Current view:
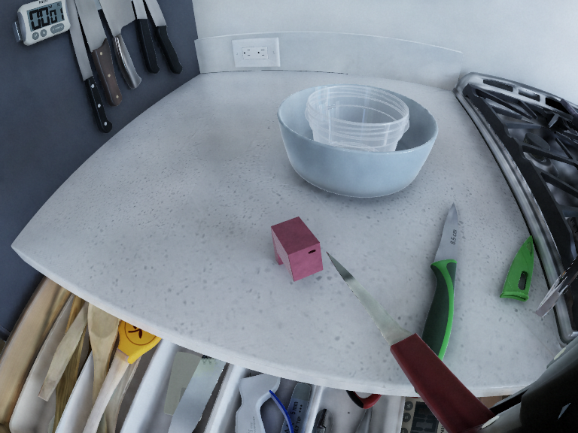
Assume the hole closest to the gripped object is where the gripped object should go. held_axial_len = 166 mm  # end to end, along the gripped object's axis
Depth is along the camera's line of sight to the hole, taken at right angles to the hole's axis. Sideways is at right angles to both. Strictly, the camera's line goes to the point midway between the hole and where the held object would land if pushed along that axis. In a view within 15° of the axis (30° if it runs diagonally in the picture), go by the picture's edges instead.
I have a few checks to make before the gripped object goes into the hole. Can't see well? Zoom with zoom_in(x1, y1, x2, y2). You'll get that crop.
zoom_in(280, 210, 380, 310)
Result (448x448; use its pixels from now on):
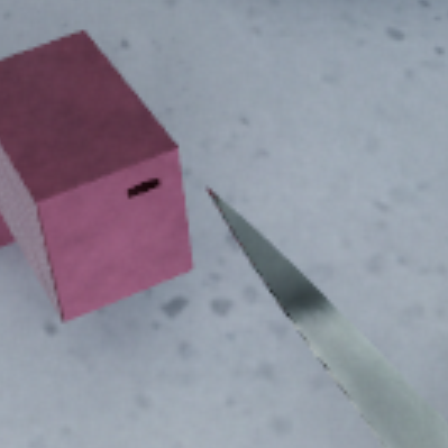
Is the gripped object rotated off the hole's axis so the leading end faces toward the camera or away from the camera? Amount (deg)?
4.5° away
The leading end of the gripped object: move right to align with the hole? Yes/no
No
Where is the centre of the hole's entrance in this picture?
[143, 187]
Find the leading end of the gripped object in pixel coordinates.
[207, 188]
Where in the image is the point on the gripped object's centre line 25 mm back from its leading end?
[292, 289]
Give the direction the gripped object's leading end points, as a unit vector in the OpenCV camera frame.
[-0.32, -0.41, 0.85]
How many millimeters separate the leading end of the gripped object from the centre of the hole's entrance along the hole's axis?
7 mm
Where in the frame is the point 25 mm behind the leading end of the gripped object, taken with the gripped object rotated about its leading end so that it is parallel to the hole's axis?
[295, 299]
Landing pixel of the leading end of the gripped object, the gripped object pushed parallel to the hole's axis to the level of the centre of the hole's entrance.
[184, 160]
